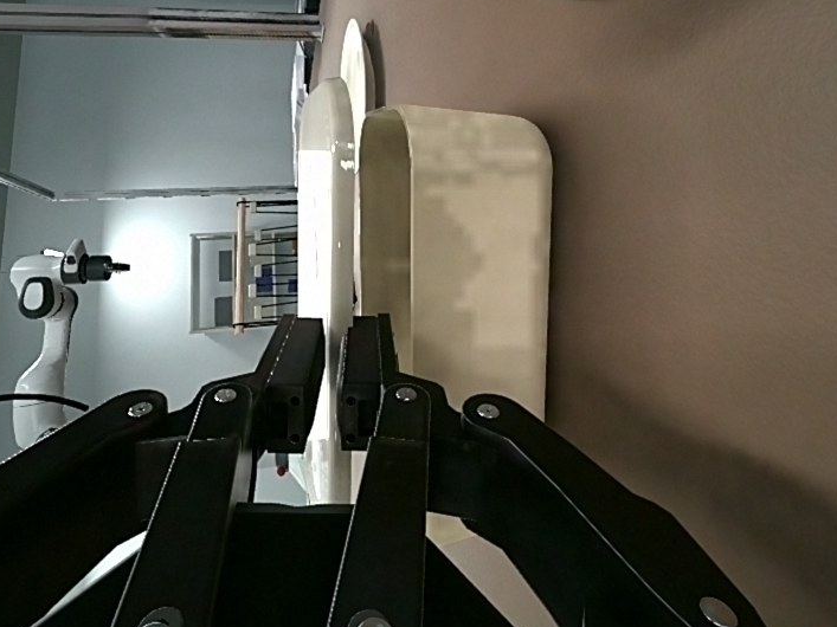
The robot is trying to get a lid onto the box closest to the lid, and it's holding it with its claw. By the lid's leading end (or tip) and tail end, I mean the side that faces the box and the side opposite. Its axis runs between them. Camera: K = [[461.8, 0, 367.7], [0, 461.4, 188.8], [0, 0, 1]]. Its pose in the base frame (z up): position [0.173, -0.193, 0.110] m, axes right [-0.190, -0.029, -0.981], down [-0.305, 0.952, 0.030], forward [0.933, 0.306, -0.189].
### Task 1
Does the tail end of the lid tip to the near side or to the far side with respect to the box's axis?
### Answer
near side
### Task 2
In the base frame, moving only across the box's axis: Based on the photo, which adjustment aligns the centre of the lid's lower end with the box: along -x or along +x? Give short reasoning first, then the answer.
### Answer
Move toward the bottom of the picture ≈ 4.7 mm, along [-0.53, 0.85, 0.00]
Move to the far side ≈ 5.2 mm, along [0.85, 0.53, 0.00]
x: 4.7 × -0.53 + 5.2 × 0.85 = 1.9 mm
Answer: +x
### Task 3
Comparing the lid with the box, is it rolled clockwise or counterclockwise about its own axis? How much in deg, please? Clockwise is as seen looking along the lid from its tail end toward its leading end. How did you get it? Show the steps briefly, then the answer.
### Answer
Across its leading end, its midline runs from (324, 501) to (327, 87)
Matched to the box, that would run from (323, 497) to (328, 86)
So it's rolled about 2° counterclockwise
Answer: 2° counterclockwise
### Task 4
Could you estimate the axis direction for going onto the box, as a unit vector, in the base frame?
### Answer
[0.00, 0.00, -1.00]
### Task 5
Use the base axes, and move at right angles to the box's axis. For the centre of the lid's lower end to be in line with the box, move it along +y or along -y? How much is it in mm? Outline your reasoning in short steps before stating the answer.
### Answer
Move toward the bottom of the picture ≈ 4.7 mm, along [-0.53, 0.85, 0.00]
Move to the far side ≈ 5.2 mm, along [0.85, 0.53, 0.00]
y: 4.7 × 0.85 + 5.2 × 0.53 = 6.8 mm
Answer: 6.8 mm +y
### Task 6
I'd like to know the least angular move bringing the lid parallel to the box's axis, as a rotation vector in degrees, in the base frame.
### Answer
[-2, 2, 0]
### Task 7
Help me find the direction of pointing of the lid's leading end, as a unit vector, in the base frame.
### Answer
[0.04, 0.04, -1.00]
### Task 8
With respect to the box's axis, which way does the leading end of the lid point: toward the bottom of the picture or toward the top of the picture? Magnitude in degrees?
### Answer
1° down
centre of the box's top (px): (379, 307)
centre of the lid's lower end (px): (325, 301)
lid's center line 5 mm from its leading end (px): (315, 302)
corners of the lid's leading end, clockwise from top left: (311, 102), (356, 61), (349, 625), (309, 429)
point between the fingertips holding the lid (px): (335, 342)
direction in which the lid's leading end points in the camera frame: [0.97, 0.00, 0.24]
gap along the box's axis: 26.8 mm
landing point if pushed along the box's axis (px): (381, 297)
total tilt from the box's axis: 3°
